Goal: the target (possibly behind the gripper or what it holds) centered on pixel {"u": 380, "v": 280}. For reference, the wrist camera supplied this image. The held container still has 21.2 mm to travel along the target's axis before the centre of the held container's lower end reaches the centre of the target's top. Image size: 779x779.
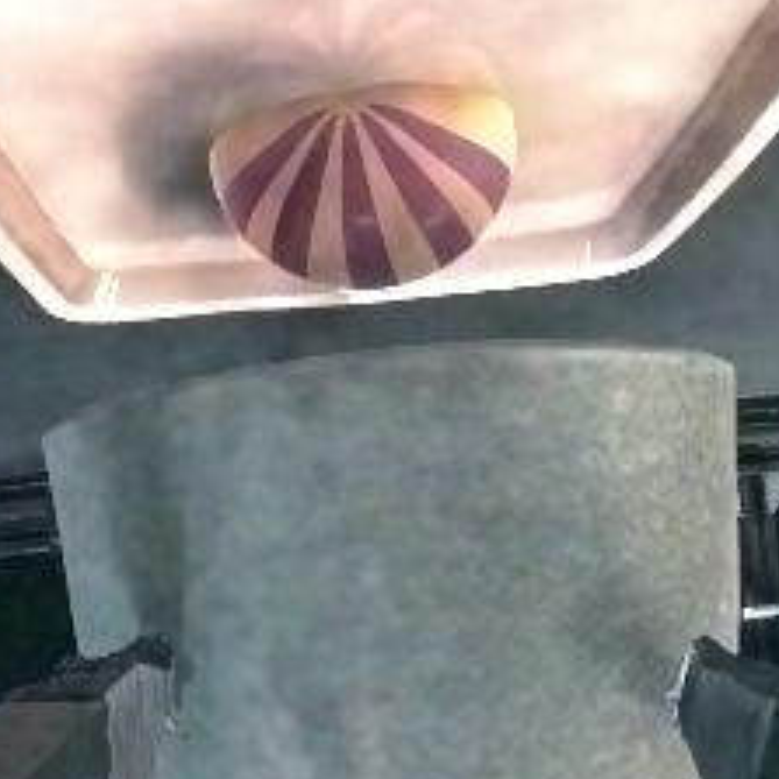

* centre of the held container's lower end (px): (391,400)
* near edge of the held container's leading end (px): (383,341)
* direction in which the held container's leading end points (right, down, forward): [-0.09, -0.99, -0.06]
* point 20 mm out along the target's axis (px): (393,386)
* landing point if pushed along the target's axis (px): (378,290)
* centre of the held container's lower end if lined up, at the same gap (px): (394,393)
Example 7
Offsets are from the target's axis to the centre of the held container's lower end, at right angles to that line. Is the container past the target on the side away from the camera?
Yes
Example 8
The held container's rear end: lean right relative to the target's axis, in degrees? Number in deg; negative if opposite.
-1.2
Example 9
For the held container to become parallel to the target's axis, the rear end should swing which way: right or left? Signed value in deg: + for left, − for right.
-1.2
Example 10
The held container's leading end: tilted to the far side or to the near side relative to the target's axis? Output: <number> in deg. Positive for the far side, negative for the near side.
-4.9
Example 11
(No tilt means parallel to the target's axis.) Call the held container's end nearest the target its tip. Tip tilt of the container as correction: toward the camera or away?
As correction, the tip should be tilted 4.9° away from the camera.
